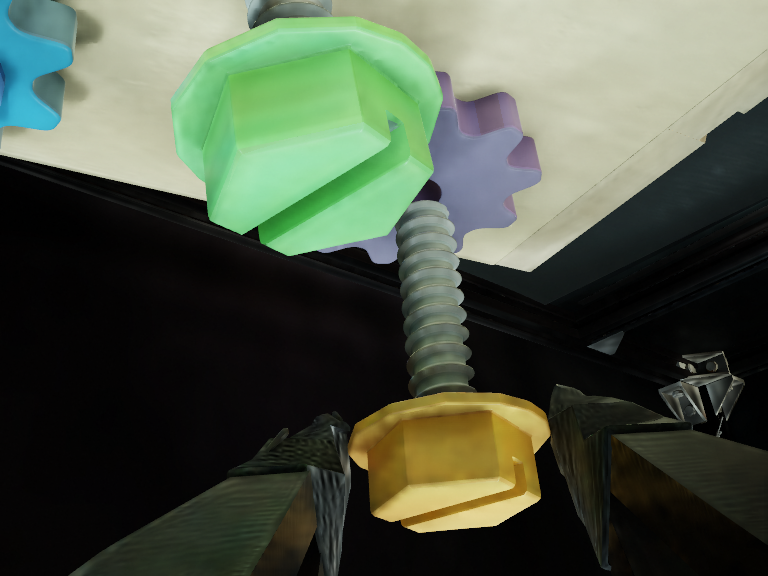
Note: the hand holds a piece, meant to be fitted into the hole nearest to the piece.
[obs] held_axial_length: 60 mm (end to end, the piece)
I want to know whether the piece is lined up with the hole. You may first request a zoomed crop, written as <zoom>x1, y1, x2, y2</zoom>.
<zoom>240, 130, 520, 410</zoom>
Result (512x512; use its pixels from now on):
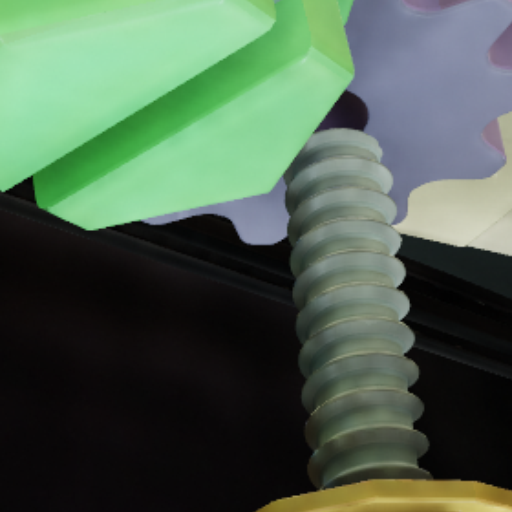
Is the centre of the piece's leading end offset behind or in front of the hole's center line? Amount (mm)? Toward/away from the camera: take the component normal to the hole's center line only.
0.2 mm in front
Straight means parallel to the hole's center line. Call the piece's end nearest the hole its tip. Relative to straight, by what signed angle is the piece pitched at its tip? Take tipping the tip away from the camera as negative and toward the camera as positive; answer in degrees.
-5°
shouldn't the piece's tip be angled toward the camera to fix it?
yes
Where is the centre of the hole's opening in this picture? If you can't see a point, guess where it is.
[308, 123]
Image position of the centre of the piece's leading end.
[331, 155]
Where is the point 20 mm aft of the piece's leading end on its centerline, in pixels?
[348, 310]
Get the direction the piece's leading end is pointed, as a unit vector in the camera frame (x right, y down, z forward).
[-0.06, -0.84, 0.54]
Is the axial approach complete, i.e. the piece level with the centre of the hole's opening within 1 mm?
No
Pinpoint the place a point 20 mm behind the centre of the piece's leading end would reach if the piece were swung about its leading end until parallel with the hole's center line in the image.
[355, 317]
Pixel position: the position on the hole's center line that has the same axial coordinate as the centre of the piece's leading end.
[313, 159]
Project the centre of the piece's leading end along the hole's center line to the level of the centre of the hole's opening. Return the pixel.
[326, 119]
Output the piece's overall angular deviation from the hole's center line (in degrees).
5
